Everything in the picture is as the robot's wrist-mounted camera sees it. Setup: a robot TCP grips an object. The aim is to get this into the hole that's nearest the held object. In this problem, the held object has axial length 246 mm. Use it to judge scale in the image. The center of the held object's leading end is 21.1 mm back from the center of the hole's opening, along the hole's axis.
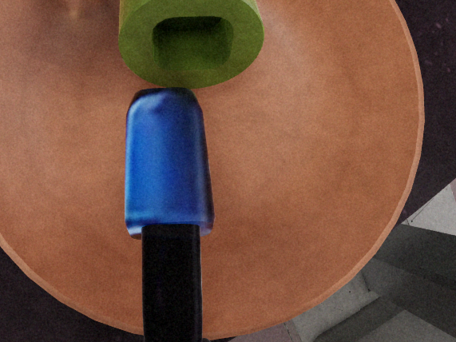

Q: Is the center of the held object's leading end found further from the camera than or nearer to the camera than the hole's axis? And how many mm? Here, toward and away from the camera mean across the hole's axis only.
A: 2.5 mm further

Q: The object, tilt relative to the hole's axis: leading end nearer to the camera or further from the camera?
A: nearer

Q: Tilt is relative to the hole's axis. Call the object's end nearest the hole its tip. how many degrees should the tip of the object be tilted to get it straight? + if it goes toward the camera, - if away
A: -5.9°

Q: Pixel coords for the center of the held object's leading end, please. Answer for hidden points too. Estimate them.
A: (163, 99)

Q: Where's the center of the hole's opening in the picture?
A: (192, 45)

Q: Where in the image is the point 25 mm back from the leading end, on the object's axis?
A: (167, 171)

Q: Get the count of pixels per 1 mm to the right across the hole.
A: 2.9

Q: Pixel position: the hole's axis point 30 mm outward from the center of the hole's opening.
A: (201, 114)

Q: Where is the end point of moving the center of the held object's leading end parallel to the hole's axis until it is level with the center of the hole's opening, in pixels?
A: (160, 52)

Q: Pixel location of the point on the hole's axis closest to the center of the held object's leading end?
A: (198, 91)

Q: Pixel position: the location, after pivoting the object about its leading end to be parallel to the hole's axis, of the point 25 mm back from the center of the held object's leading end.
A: (168, 167)
